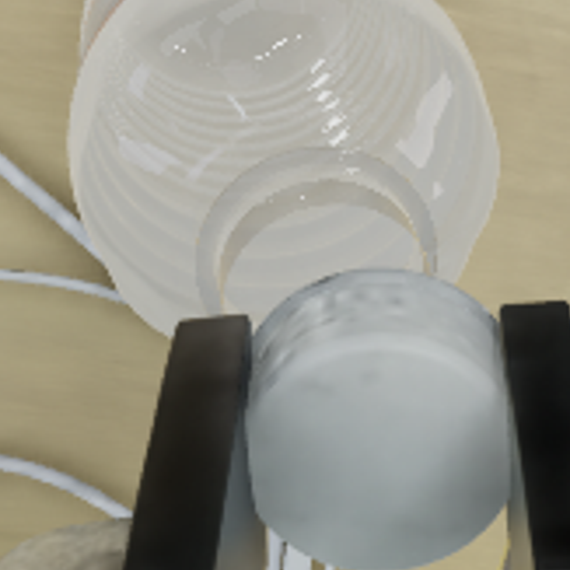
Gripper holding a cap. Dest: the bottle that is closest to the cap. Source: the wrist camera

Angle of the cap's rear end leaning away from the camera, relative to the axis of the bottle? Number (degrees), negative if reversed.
-2

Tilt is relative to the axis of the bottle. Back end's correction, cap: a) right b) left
a

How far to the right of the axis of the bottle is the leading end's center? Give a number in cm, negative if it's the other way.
0.23

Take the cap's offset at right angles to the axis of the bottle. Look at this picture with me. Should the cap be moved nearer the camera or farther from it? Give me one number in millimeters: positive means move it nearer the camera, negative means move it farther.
-1.2 mm

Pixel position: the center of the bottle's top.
(321, 274)

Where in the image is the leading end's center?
(379, 393)

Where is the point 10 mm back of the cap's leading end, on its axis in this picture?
(380, 449)

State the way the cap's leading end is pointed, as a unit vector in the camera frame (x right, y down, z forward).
[-0.05, -0.38, 0.92]

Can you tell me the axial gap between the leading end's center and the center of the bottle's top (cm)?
3.17

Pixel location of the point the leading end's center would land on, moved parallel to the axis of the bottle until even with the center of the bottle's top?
(336, 260)
